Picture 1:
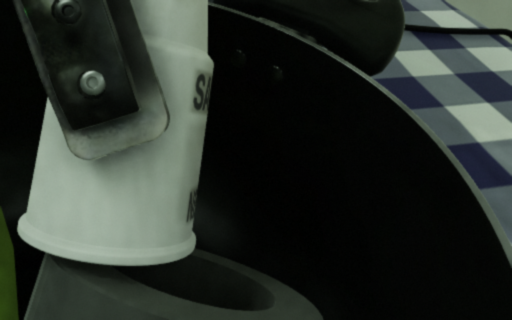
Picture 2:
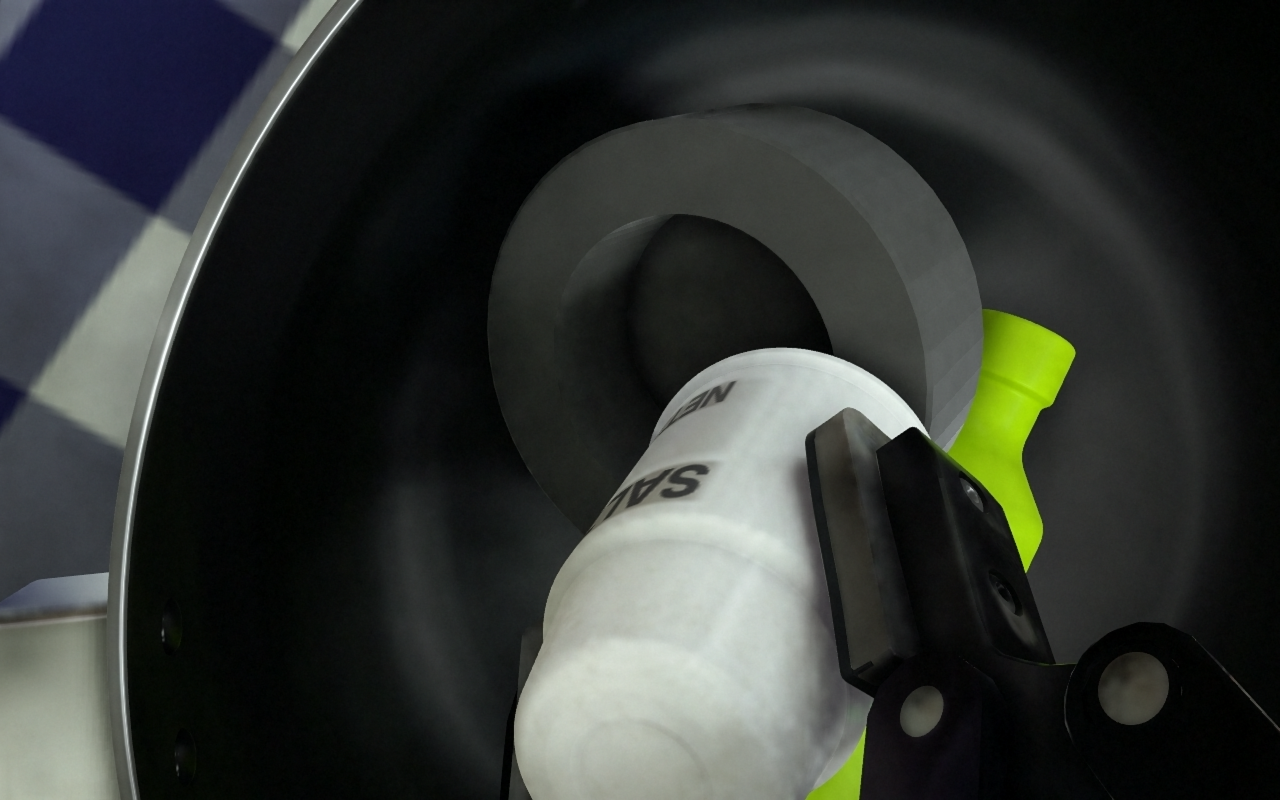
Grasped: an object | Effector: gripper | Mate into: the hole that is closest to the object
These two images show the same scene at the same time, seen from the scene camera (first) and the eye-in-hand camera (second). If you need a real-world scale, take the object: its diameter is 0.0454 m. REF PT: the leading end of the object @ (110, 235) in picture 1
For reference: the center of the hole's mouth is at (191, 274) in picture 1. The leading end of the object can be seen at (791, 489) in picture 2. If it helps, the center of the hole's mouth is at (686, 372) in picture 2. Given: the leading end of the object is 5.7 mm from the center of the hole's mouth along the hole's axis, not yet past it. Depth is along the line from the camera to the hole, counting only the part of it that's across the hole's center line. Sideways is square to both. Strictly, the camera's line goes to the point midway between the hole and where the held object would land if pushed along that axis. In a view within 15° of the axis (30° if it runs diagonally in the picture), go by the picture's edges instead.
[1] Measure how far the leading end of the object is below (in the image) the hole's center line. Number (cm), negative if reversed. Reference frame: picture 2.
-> 2.4
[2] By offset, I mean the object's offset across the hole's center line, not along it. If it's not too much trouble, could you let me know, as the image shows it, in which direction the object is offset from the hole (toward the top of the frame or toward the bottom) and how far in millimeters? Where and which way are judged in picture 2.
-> Toward the bottom of the frame, 24 mm
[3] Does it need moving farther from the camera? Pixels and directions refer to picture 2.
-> Yes.
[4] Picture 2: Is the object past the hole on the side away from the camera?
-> No
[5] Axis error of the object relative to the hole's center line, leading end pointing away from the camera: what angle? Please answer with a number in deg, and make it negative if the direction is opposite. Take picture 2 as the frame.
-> 6
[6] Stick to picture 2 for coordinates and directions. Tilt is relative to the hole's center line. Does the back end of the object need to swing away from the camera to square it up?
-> Yes
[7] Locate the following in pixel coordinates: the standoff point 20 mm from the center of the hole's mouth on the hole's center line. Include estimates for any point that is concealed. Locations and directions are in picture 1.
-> (212, 207)
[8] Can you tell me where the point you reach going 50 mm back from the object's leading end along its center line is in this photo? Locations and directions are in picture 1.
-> (140, 48)
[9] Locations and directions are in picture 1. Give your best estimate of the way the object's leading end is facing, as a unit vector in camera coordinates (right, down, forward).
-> [-0.18, 0.98, 0.10]
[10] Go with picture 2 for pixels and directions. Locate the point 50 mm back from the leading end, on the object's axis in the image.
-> (698, 668)
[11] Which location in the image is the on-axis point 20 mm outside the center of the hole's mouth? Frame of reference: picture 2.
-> (624, 408)
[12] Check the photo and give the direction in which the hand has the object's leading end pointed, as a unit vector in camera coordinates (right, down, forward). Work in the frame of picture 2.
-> [0.33, -0.34, 0.88]
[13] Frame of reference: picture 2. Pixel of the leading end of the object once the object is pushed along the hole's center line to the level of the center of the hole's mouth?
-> (805, 476)
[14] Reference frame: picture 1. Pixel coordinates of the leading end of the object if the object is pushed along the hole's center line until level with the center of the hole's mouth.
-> (104, 255)
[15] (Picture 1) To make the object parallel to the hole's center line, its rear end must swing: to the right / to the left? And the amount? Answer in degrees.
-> right, 8°
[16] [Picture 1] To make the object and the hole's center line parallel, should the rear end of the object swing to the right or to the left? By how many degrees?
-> right, 8°
